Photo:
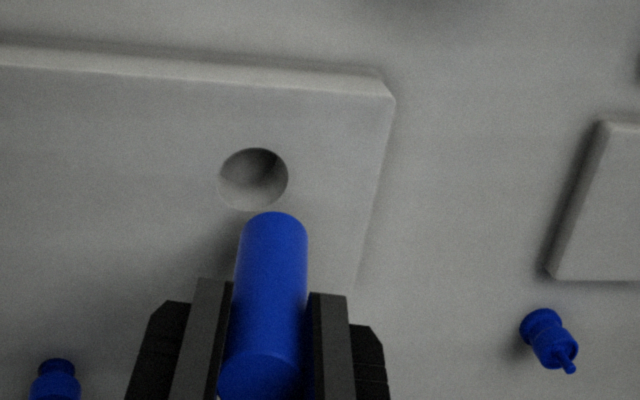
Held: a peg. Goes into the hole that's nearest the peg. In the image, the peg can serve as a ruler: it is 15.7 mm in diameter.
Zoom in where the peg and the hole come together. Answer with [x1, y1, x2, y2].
[130, 70, 460, 400]
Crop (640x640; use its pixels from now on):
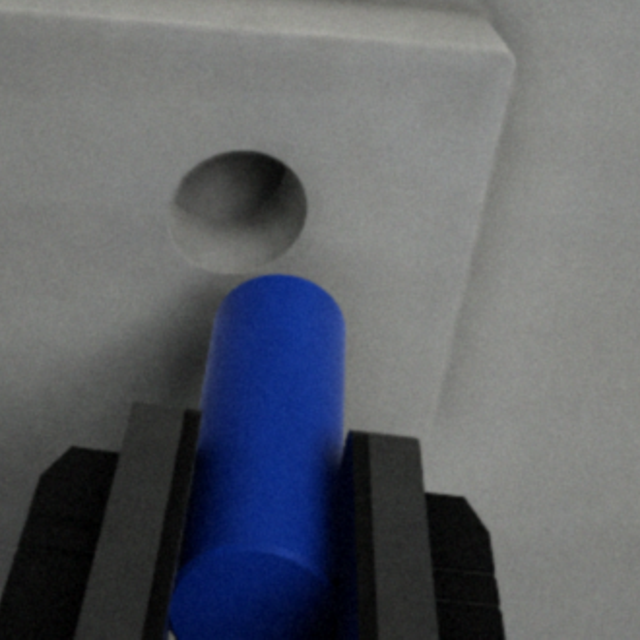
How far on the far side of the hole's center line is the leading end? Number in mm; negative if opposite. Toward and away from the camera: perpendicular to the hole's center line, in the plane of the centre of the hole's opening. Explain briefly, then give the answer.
Leading end at (279, 329), hole at (238, 213)
Gap along the axis ≈ 11.5 mm
Pushed straight in, it lands at (264, 279)
Its miss has a component of 70.5 px to the far side
Scale that way ≈ 6.9 px/mm
Offset = 70.5 / 6.9 = 10.2 mm
Answer: +10.2
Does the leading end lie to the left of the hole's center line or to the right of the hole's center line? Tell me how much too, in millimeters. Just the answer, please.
right, 0.7 mm
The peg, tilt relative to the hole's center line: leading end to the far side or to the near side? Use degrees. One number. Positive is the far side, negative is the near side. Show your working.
Leading end at (279, 329)
30 mm back along its center line: (264, 484)
If it were straight, that would be at (329, 491)
The difference has a component of 20.5 px to the near side
At about 7.51 px/mm, that's 20.5 / 7.51 = 2.7 mm
Its rear end leans asin(2.7 / 30) = 5° that way, so its leading end points to the far side
Answer: +5
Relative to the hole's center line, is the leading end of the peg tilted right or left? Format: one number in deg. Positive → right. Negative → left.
+12
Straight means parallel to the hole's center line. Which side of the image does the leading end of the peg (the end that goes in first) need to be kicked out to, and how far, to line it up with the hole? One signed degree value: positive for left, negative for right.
12°
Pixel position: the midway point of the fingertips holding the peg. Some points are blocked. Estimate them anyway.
(259, 537)
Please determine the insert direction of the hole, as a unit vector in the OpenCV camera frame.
[-0.22, -0.50, 0.84]
